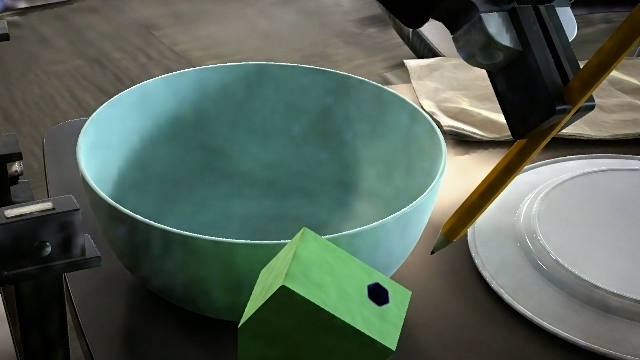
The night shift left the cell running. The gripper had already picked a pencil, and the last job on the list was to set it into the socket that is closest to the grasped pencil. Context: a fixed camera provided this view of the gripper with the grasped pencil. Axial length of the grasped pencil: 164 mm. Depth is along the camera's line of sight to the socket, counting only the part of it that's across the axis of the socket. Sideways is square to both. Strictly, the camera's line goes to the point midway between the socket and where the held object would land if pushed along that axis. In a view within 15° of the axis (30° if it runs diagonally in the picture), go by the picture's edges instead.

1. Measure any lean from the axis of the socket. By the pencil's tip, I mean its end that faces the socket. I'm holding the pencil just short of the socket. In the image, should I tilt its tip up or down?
Up

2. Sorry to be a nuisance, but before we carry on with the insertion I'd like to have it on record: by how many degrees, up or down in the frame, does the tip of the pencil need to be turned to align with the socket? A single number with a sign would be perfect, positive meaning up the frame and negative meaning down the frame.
+5.3°

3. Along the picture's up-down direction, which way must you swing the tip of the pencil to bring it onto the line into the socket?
Upward

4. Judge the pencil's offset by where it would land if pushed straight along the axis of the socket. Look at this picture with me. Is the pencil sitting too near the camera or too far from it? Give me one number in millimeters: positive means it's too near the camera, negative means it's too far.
-8 mm

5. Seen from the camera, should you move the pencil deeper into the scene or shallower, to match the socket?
Shallower
